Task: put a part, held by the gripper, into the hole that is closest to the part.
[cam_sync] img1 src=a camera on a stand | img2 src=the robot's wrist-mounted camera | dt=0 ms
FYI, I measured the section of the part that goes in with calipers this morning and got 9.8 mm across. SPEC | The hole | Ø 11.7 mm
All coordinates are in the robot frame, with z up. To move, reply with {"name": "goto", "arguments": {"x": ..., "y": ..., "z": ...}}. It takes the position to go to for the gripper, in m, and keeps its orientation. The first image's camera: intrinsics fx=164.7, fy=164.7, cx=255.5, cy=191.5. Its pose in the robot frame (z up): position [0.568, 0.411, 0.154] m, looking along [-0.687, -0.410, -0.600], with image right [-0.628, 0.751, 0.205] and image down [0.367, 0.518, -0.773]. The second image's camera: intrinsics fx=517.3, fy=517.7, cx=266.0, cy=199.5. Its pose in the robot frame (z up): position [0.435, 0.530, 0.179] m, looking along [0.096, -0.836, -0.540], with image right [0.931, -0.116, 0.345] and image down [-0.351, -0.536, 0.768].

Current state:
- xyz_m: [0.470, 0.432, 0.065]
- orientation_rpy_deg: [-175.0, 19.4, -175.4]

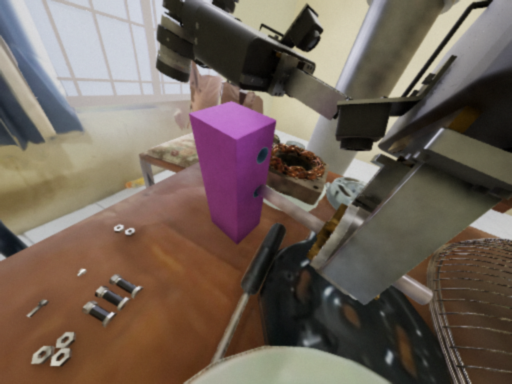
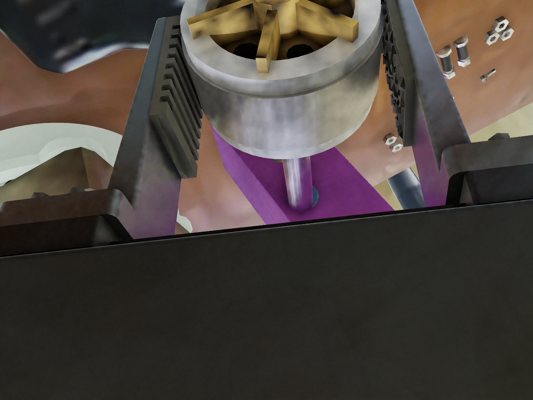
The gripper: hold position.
{"name": "goto", "arguments": {"x": 0.470, "y": 0.432, "z": 0.065}}
